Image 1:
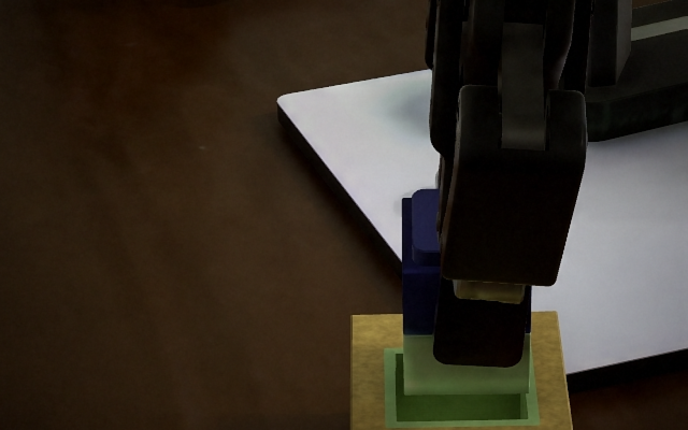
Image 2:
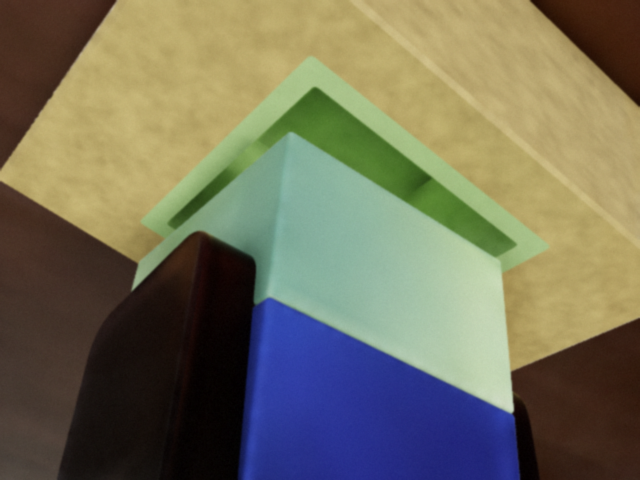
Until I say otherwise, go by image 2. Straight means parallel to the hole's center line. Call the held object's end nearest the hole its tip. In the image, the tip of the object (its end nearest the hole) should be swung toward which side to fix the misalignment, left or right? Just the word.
right
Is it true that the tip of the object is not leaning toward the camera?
No
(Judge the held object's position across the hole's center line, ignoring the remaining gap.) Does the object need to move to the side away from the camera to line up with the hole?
Yes
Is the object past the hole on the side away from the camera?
No
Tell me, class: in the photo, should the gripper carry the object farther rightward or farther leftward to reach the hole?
It should carry it farther rightward.
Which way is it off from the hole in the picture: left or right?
Left
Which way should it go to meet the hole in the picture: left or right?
Right
